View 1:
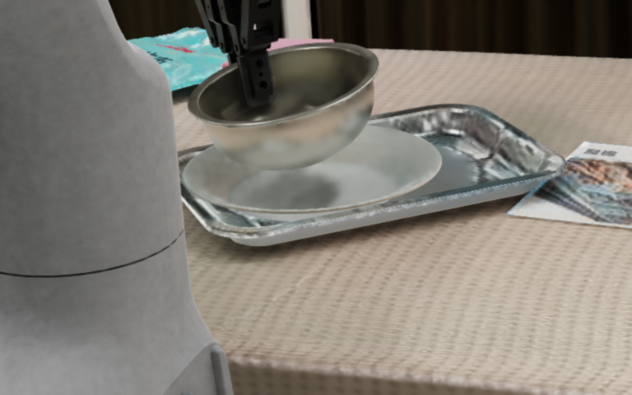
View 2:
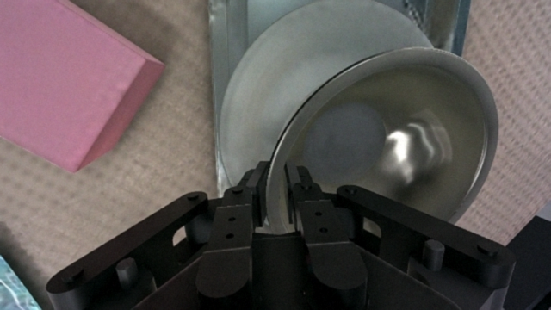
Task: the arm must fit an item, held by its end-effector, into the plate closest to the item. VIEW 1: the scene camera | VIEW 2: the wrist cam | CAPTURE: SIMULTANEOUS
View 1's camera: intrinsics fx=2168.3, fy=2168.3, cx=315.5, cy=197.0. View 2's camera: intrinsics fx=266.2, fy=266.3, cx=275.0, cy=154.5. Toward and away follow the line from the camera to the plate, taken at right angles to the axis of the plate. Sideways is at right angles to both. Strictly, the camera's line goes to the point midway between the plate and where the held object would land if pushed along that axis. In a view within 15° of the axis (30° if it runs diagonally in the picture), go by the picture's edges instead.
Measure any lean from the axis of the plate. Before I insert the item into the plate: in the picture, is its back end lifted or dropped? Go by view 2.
Dropped

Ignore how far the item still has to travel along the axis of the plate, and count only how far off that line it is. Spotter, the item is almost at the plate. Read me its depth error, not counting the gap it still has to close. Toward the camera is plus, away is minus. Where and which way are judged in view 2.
+1.5 mm

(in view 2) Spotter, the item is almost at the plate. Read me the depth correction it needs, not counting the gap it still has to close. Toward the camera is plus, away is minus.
-1.5 mm

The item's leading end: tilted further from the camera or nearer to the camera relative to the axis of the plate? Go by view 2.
nearer

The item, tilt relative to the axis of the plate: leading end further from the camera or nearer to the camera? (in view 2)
nearer
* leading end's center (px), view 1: x=299, y=150
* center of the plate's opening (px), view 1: x=310, y=164
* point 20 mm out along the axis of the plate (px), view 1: x=308, y=137
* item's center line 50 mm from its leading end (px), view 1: x=283, y=86
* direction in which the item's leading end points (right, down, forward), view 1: [0.22, 0.89, 0.41]
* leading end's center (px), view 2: x=344, y=145
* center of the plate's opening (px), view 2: x=344, y=134
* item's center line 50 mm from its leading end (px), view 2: x=385, y=180
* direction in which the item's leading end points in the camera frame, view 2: [-0.22, -0.41, 0.88]
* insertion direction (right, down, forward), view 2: [-0.20, -0.26, 0.94]
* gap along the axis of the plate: 10.5 mm
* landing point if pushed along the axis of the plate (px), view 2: x=338, y=142
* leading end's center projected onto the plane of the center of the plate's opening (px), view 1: x=300, y=164

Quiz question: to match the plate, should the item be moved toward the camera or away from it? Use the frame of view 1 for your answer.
Toward it
